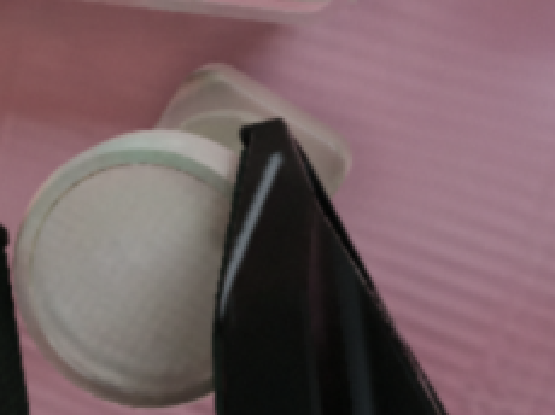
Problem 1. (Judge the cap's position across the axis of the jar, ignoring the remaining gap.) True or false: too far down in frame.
False
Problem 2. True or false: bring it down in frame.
True
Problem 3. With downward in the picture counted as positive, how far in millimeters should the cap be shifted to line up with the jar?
+5.2 mm
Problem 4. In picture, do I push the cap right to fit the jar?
No
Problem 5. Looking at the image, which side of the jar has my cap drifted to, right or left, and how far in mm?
Right, 4.8 mm
